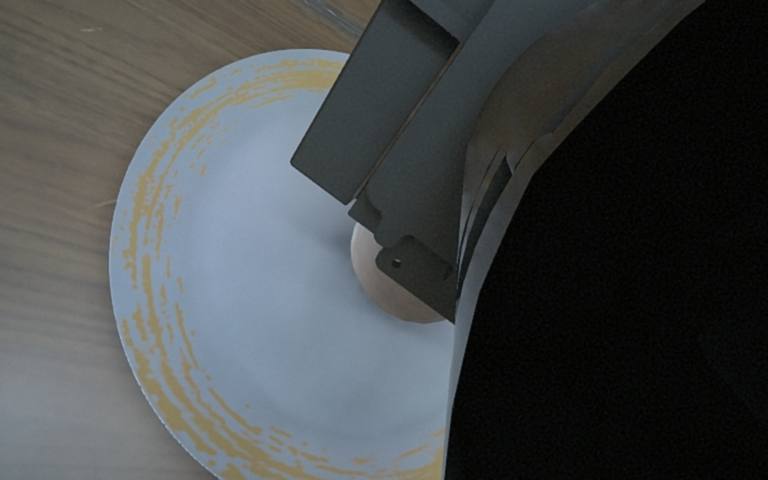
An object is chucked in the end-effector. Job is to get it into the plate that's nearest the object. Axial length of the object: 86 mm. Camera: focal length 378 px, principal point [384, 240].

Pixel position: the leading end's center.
[412, 258]
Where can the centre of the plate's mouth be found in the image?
[387, 251]
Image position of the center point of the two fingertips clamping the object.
[469, 194]
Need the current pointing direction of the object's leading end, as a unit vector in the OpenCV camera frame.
[-0.39, 0.42, 0.82]
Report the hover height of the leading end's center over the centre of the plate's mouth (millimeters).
19 mm
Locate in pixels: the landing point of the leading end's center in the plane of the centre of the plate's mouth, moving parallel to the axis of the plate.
[393, 265]
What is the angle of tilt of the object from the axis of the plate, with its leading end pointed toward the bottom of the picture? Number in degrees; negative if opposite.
11
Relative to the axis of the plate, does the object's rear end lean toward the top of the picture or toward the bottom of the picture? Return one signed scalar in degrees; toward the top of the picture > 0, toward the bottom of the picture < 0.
11
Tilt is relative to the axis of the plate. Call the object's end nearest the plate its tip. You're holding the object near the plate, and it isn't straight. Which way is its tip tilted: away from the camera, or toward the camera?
away
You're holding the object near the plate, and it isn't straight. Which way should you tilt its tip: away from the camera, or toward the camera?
toward
